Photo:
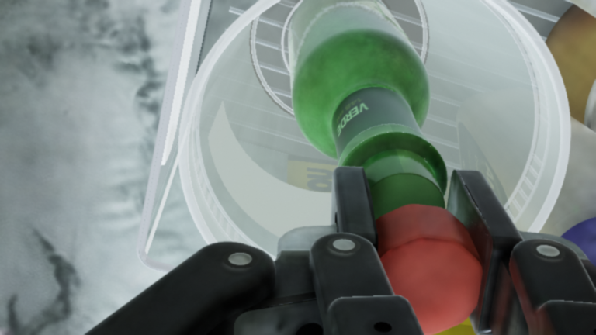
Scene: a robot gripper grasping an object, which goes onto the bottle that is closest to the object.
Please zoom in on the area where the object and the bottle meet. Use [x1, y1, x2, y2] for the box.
[270, 125, 480, 335]
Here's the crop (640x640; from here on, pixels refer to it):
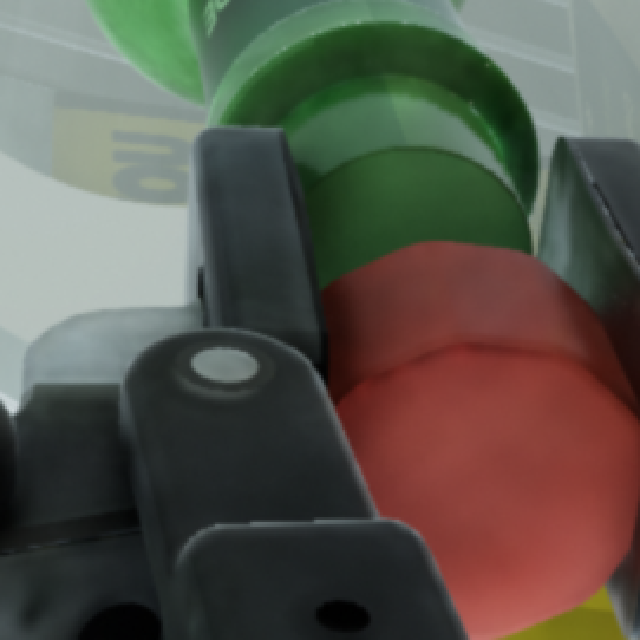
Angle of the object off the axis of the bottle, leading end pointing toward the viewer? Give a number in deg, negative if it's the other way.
-1.5
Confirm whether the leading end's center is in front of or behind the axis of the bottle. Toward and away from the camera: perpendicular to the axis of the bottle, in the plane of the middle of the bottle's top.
behind
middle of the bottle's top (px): (402, 267)
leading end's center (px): (441, 386)
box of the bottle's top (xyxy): [270, 148, 534, 380]
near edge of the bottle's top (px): (364, 153)
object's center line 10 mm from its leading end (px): (465, 461)
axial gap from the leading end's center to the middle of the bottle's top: 14.2 mm
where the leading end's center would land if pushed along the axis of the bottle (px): (409, 289)
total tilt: 1.5 degrees
